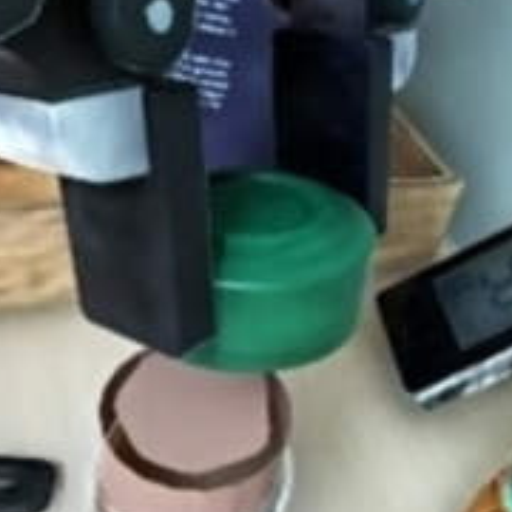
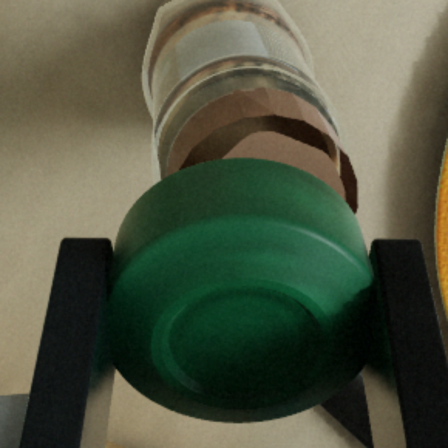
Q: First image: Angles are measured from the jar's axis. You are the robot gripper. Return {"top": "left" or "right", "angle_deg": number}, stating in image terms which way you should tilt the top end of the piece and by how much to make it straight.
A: {"top": "right", "angle_deg": 6}
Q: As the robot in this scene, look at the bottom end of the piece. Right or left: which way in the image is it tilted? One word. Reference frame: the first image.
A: right
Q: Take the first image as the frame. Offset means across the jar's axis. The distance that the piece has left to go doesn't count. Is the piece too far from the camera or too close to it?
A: Too far from the camera, by 5 mm.
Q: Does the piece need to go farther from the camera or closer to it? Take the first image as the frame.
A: Closer to the camera, by 5 mm.
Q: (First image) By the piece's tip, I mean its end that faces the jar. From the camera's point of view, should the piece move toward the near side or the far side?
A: Toward the near side.
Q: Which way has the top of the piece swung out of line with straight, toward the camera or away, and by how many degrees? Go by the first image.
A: Away from the camera, 10°
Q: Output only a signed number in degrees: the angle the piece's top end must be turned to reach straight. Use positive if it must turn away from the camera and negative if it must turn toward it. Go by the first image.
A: -10
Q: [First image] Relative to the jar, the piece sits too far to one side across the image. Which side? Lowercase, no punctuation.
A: right
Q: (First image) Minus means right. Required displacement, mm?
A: 6 mm
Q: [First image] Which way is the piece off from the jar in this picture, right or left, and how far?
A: Right, 6 mm
